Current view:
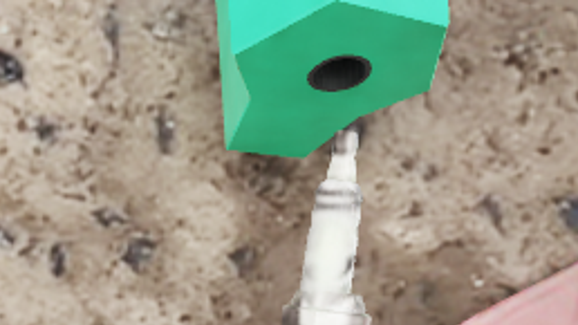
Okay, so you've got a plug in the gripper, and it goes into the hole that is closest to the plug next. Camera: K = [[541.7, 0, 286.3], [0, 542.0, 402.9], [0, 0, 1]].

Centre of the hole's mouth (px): (339, 74)
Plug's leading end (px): (346, 134)
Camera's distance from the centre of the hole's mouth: 15.1 cm
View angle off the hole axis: 62.4°
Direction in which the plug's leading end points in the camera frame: [0.12, -0.98, -0.18]
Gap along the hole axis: 17.9 mm
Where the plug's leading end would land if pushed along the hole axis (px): (341, 51)
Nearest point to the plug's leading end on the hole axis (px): (343, 151)
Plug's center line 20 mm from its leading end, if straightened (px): (350, 225)

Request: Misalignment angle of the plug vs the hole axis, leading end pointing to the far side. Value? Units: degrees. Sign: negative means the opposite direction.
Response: -5.9

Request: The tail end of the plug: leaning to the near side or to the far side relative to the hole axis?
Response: Far side

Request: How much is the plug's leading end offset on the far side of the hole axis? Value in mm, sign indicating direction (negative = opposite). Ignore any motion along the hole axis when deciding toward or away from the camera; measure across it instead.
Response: -9.2
